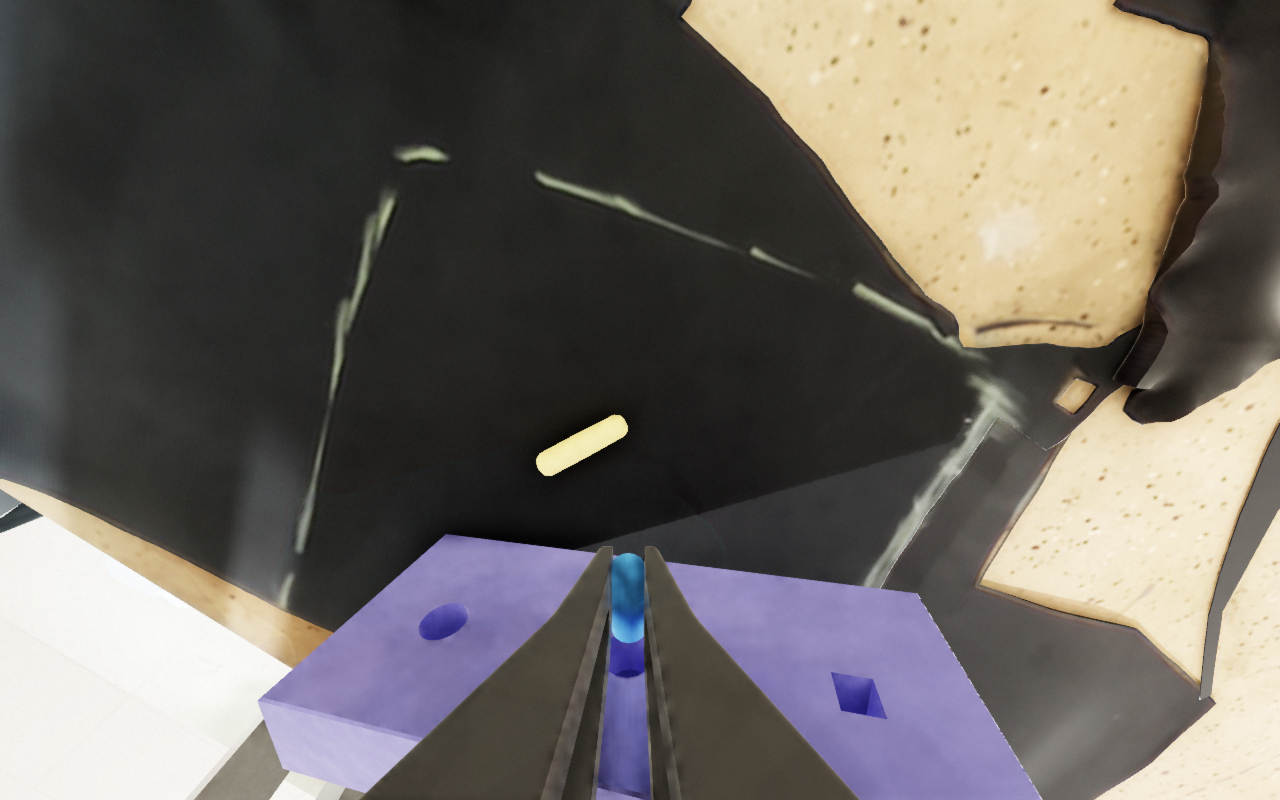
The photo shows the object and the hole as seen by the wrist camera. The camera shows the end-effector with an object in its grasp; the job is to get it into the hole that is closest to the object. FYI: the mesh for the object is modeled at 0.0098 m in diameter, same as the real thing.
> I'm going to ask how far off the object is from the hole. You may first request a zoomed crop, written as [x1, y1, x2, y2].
[520, 520, 800, 800]
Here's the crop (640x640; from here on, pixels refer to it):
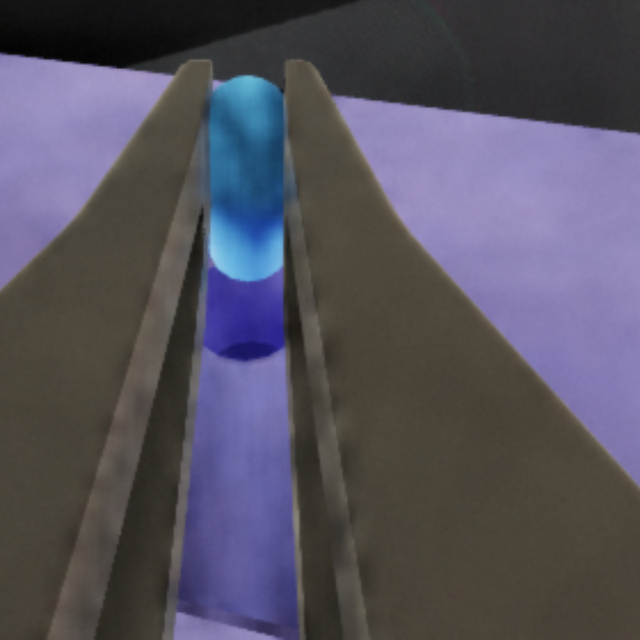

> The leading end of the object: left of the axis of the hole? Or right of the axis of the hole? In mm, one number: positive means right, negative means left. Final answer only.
0.7

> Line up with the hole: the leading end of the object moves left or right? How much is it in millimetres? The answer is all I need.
0.7 mm left

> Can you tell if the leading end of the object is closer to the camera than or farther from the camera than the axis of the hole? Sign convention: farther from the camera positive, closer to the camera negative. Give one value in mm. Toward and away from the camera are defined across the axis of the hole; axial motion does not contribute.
-4.0

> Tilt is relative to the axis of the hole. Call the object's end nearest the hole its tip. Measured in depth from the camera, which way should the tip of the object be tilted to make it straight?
Toward the camera

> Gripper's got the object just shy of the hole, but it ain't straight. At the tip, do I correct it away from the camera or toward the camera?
Toward
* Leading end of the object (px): (250, 251)
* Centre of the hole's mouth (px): (246, 304)
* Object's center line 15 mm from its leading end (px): (247, 163)
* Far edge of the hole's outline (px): (245, 255)
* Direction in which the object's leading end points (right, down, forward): [0.01, 0.91, 0.42]
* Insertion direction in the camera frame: [0.02, 0.96, 0.28]
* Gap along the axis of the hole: 12.7 mm
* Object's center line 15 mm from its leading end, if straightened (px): (246, 147)
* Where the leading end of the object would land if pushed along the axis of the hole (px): (253, 332)
